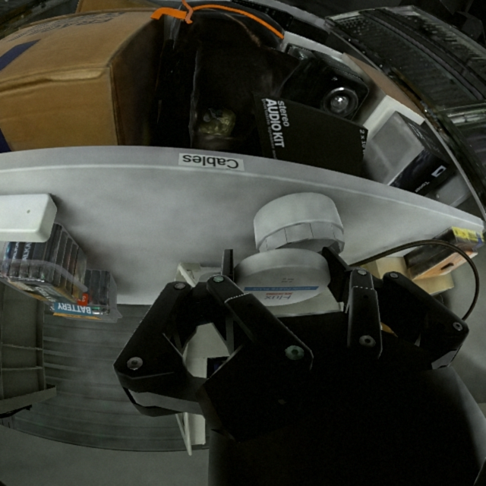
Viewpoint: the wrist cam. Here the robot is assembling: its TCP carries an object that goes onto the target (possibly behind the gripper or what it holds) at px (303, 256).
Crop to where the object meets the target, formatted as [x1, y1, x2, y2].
[140, 160, 380, 400]
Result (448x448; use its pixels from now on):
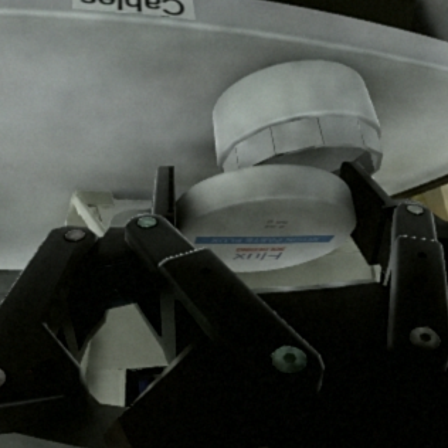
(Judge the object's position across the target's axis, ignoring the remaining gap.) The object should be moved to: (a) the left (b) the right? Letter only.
b
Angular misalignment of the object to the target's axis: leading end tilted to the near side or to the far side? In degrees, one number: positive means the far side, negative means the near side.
9.2
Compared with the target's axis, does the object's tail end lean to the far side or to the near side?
near side
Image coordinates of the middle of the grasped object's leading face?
[261, 210]
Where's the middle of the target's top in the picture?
[306, 179]
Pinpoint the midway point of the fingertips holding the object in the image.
[256, 181]
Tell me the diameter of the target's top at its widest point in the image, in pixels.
158
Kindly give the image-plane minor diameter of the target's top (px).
53
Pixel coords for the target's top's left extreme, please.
[228, 194]
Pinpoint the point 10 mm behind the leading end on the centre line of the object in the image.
[264, 235]
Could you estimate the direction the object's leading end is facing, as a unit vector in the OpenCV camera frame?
[-0.04, -0.83, 0.55]
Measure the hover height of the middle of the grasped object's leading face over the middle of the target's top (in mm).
7.8
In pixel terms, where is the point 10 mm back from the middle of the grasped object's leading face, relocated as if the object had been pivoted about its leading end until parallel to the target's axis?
[266, 237]
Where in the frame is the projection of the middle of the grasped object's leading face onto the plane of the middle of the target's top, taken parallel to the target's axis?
[258, 189]
